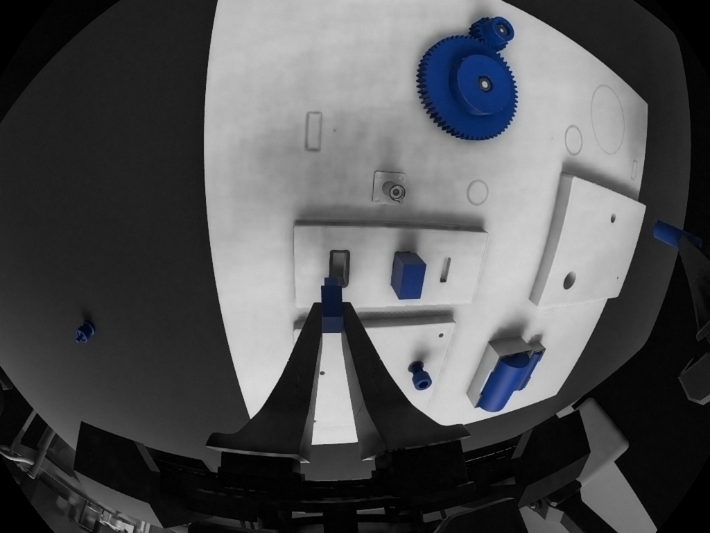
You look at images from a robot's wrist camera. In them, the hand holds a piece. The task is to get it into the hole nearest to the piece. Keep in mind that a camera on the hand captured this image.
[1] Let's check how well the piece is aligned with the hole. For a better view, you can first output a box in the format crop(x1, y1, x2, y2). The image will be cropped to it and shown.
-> crop(270, 230, 380, 340)
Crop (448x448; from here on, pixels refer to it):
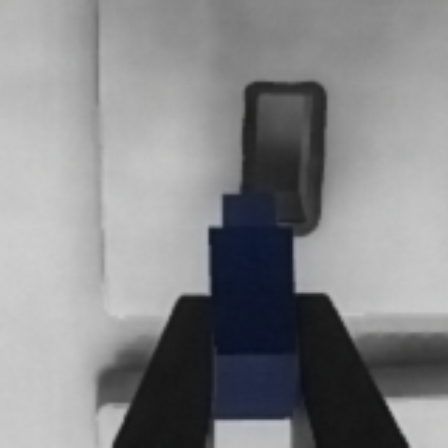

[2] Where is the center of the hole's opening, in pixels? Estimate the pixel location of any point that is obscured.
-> [282, 160]

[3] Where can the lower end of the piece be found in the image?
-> [248, 254]

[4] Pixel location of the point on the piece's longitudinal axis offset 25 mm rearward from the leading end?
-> [254, 379]

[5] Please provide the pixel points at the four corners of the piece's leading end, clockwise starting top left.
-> [221, 193], [275, 193], [273, 310], [223, 310]

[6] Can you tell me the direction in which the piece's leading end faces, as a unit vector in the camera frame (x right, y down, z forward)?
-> [-0.10, -0.48, 0.87]

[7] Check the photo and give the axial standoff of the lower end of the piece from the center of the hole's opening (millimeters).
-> 11 mm

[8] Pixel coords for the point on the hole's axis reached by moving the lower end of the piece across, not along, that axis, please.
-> [290, 196]

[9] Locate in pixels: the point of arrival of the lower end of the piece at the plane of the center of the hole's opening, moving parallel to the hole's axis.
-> [243, 214]

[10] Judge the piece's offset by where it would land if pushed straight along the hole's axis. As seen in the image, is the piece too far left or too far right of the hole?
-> Too far left

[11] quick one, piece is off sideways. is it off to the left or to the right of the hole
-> to the left

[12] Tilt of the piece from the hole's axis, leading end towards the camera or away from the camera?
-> Towards

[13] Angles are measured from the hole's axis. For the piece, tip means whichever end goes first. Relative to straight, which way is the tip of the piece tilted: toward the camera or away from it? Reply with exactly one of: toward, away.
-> toward

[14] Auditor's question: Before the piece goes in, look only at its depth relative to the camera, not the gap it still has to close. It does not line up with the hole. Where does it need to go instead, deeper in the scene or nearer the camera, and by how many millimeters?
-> Nearer the camera, 7 mm

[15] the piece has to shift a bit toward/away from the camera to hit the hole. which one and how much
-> toward, 7 mm
